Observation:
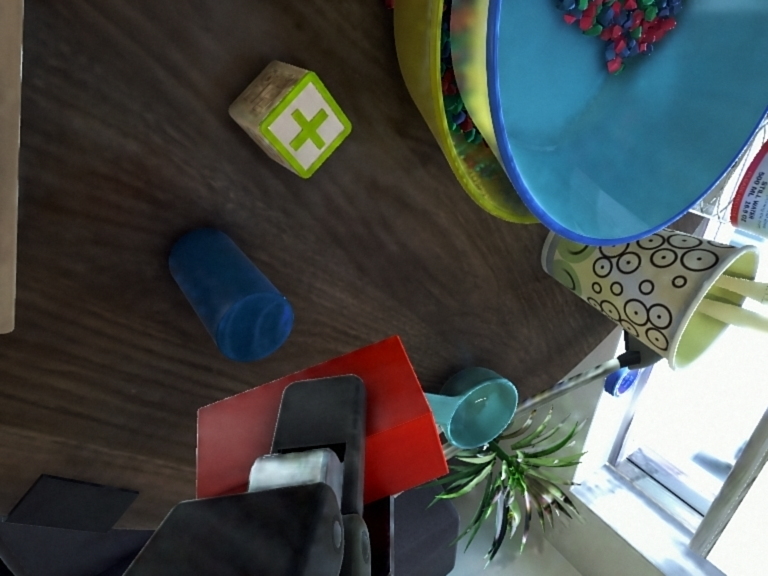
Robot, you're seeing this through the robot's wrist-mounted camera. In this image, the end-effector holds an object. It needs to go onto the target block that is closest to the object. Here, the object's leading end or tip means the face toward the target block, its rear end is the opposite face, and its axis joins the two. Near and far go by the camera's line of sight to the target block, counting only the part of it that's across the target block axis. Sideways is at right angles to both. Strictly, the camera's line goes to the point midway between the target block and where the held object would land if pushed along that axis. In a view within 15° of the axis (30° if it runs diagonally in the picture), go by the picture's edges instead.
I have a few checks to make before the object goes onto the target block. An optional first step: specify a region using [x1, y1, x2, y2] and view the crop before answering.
[130, 230, 470, 570]
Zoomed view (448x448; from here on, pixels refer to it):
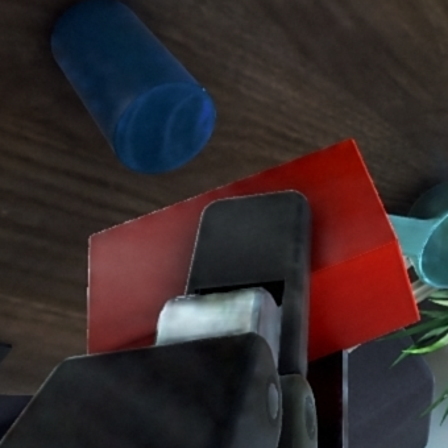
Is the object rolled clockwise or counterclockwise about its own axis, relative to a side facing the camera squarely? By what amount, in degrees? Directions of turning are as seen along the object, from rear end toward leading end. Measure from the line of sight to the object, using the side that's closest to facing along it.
10° counterclockwise
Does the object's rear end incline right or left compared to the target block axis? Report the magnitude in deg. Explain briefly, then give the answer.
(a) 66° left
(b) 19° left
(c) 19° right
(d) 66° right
Leading end at [243, 225]
10 mm back along its center line: [250, 259]
If it were straight, that would be at [265, 253]
The difference has a component of 15.3 px left
At about 4.73 px/mm, that's 15.3 / 4.73 = 3.2 mm
Its rear end leans asin(3.2 / 10) = 19° that way, so its leading end points right
Answer: b
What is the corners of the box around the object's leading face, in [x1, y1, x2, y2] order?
[88, 135, 377, 308]
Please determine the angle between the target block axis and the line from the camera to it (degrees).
40
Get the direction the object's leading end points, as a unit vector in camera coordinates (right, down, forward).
[-0.27, -0.57, 0.78]
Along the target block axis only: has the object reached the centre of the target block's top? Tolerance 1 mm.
No
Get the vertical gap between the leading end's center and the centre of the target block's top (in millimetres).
43.7
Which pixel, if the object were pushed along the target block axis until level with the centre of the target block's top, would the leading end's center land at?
[167, 129]
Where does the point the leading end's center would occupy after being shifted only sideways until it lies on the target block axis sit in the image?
[243, 226]
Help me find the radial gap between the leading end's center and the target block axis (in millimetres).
0.2
